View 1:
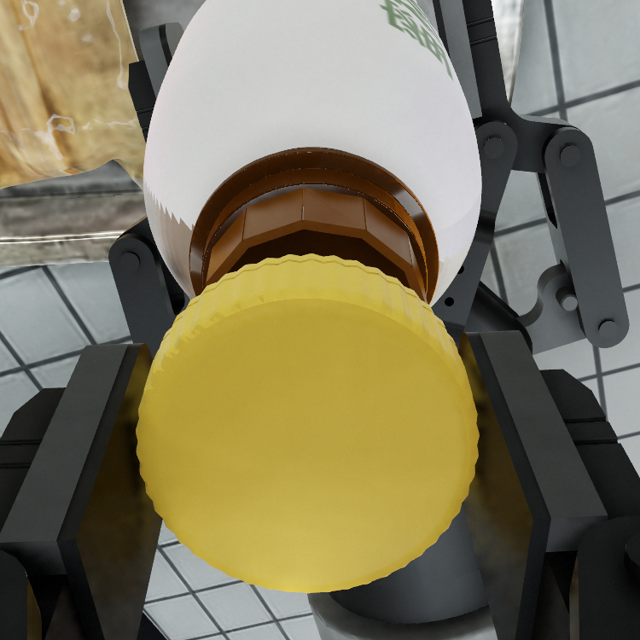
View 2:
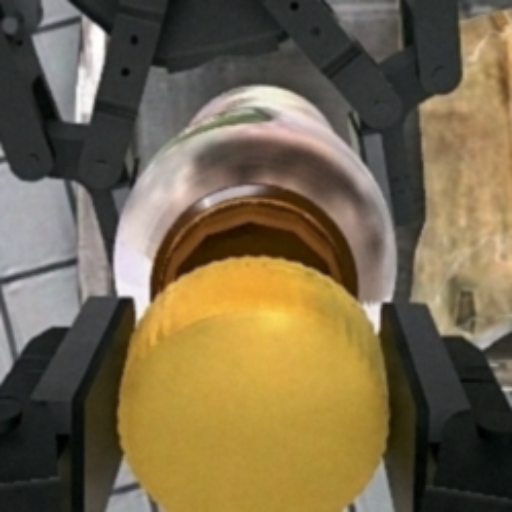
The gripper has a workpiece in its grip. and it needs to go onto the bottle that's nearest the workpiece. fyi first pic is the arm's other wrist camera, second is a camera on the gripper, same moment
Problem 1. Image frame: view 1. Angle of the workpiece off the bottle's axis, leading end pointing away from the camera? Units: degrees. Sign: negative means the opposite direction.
+16
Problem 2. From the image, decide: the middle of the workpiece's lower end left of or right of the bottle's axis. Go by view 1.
Left
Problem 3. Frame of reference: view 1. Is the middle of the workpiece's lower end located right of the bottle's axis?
No
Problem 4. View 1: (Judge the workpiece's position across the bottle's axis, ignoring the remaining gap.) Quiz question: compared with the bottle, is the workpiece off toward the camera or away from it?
Toward it
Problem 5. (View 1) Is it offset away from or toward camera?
Toward
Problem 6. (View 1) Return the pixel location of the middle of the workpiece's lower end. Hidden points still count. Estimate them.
[310, 409]
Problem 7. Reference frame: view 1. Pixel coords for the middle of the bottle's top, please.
[315, 325]
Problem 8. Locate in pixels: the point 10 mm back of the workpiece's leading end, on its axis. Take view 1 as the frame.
[309, 445]
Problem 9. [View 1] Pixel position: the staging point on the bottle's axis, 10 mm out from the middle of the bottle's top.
[315, 365]
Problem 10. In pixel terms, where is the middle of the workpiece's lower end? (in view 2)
[255, 372]
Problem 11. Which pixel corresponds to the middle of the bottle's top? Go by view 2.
[253, 310]
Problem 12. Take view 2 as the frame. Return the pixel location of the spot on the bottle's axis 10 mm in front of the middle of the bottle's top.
[252, 326]
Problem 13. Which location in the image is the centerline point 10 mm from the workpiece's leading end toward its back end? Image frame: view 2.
[253, 413]
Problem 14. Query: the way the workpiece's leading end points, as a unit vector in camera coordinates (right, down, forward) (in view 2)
[0.00, -0.24, 0.97]
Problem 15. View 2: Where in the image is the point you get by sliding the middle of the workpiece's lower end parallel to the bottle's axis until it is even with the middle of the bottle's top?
[256, 328]
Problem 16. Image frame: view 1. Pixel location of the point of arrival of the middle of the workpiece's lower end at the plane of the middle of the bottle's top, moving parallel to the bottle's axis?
[310, 306]
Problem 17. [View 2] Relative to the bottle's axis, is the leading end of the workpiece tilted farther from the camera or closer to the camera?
Closer
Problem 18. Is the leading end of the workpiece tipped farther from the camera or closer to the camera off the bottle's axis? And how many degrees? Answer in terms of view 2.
16° closer
